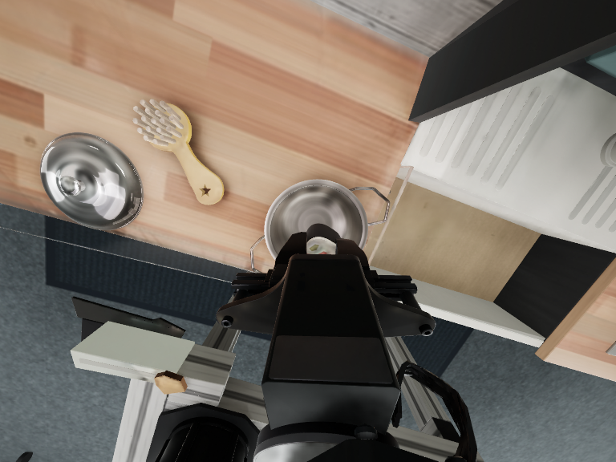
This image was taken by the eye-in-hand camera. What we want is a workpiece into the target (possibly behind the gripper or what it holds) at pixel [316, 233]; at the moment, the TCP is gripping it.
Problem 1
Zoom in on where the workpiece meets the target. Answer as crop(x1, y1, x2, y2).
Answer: crop(210, 110, 410, 310)
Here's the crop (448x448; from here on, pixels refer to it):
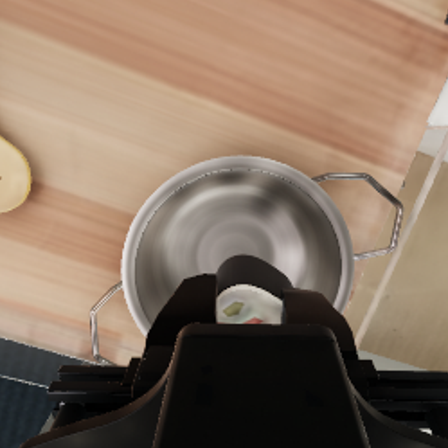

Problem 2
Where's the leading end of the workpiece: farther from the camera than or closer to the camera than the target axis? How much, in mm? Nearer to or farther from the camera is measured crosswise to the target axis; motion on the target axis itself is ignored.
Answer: Farther, 0.3 mm

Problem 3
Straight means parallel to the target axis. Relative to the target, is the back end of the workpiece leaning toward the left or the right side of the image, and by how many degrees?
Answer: Toward the left side, 7 degrees

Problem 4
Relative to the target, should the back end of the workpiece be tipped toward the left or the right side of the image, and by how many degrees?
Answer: Toward the right side, 7 degrees

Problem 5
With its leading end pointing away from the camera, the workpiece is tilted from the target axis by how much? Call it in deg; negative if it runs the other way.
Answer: -12

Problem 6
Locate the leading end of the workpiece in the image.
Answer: (245, 296)

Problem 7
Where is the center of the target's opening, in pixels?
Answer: (239, 276)

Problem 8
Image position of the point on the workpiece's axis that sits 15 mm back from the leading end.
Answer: (245, 320)

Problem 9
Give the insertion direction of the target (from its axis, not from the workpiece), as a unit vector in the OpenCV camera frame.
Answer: [-0.03, -0.29, 0.96]

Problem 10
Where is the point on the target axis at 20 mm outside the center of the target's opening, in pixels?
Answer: (243, 292)

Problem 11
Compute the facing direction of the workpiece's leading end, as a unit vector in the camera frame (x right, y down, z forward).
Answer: [0.05, -0.50, 0.86]

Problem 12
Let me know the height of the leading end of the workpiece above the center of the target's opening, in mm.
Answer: 23.0 mm

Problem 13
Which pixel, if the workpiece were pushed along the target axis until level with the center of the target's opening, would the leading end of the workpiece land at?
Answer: (240, 277)
